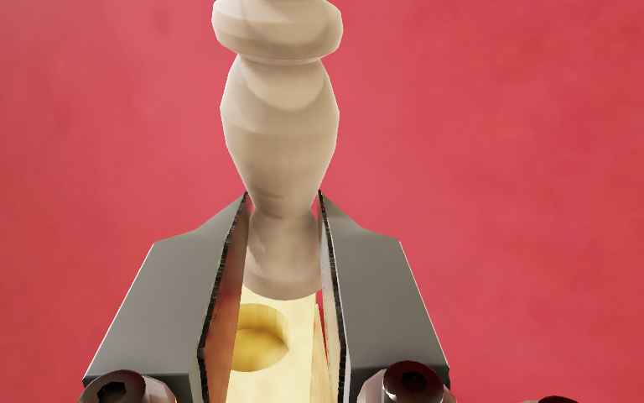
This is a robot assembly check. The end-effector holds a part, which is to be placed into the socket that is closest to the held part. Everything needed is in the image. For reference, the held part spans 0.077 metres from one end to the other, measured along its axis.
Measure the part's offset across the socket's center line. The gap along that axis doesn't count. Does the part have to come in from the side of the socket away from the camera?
No
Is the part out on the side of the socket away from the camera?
No
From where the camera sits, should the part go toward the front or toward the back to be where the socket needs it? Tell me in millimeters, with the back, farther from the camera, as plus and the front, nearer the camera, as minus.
+3.7 mm
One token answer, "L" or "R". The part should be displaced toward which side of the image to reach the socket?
L
